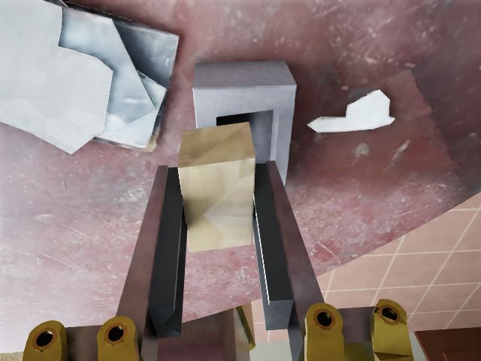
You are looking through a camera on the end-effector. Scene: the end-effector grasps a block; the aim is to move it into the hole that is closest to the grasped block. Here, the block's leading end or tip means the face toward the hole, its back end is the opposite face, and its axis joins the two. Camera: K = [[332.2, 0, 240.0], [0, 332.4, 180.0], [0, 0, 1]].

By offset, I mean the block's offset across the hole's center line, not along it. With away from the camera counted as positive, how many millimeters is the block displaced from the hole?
-3.6 mm
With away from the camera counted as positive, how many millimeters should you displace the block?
3.6 mm
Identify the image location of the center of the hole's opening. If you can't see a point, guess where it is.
(246, 155)
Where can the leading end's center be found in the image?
(217, 170)
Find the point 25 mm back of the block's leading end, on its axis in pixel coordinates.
(218, 205)
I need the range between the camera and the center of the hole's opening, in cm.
18.0 cm
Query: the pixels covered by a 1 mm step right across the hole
1.8
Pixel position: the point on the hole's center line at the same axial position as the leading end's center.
(249, 173)
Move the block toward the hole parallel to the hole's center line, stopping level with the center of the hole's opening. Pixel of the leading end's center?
(217, 152)
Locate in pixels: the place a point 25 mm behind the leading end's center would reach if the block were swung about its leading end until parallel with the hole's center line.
(218, 205)
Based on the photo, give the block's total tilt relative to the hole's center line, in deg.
0°
